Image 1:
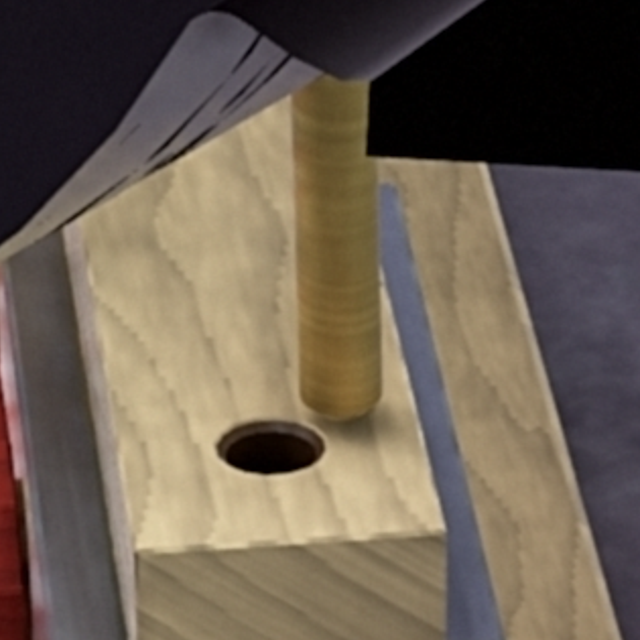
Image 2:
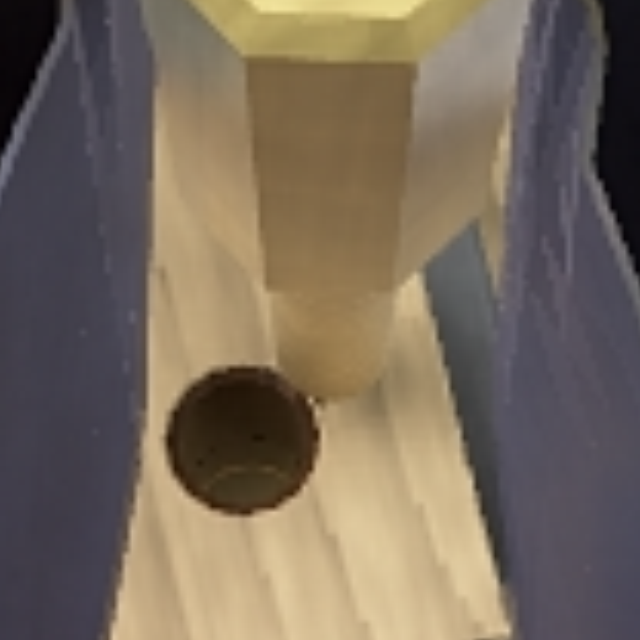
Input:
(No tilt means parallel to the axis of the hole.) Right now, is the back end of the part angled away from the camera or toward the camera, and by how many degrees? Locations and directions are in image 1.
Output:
Toward the camera, 6 degrees
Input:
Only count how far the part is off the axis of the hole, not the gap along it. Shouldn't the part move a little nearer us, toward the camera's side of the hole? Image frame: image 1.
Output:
Yes
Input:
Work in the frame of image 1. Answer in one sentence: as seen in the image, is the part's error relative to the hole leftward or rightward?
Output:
Its error is rightward.
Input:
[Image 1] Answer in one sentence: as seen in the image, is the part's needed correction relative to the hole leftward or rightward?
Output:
Its needed correction is leftward.
